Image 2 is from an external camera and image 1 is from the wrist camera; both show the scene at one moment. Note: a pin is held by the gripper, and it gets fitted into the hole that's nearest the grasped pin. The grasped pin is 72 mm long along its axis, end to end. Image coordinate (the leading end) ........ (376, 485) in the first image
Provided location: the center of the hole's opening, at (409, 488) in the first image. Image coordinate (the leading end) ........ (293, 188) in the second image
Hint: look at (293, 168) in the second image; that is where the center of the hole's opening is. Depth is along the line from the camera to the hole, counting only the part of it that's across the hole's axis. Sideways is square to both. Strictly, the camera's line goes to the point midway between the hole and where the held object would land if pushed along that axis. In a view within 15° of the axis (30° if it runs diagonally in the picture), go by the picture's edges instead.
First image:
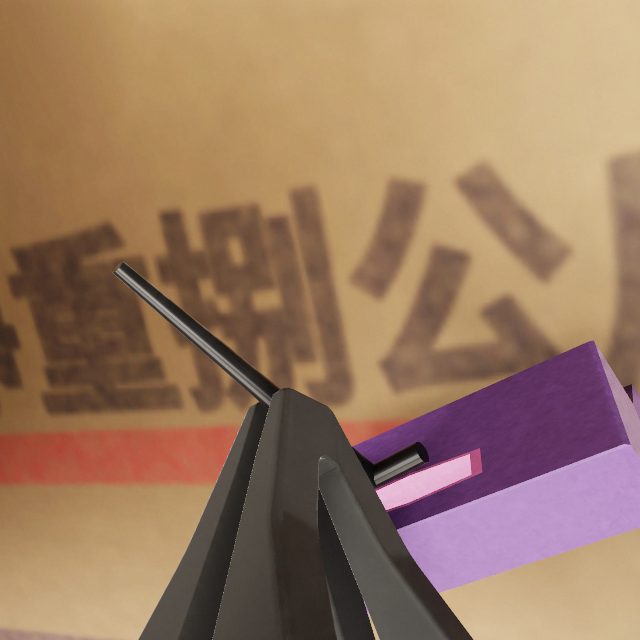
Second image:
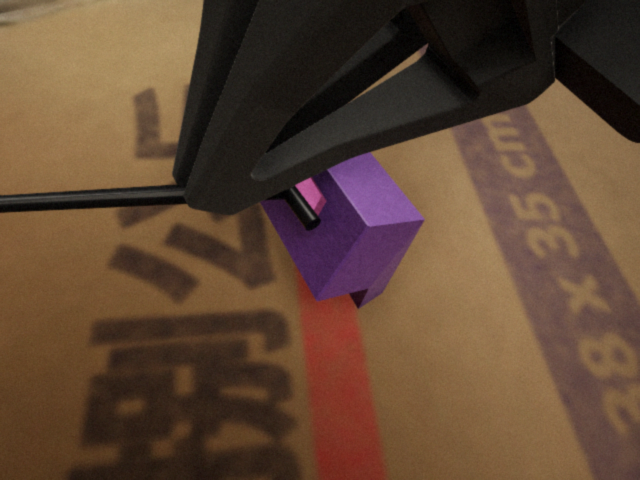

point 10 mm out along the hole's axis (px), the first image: (383, 459)
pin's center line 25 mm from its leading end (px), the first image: (299, 420)
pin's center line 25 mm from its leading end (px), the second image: (215, 192)
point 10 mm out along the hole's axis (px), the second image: (264, 168)
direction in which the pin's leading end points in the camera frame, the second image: [0.71, -0.13, 0.69]
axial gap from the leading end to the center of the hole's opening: 2.9 mm
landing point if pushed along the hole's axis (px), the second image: (301, 187)
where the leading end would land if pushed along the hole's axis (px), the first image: (383, 493)
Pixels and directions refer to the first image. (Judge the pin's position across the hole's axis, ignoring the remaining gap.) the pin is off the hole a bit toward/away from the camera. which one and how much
away, 4.7 mm
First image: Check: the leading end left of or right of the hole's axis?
left
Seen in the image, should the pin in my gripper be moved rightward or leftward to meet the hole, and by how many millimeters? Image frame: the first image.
Rightward, 4.8 mm
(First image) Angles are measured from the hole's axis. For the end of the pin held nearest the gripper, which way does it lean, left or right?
left
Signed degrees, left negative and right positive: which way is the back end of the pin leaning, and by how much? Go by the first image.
-7°
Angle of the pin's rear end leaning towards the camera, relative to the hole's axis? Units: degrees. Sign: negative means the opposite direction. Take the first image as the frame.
1
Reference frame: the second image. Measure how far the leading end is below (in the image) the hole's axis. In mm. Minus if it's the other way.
5.6
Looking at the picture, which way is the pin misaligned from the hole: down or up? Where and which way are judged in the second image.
Down
